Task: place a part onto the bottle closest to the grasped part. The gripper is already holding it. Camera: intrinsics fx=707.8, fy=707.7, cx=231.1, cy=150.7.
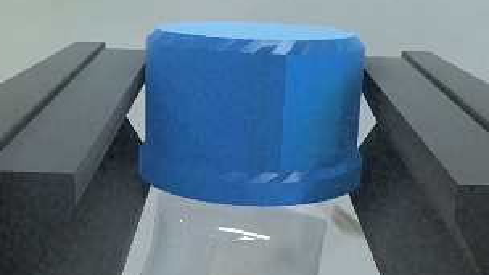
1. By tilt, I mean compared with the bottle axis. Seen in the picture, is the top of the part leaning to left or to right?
left
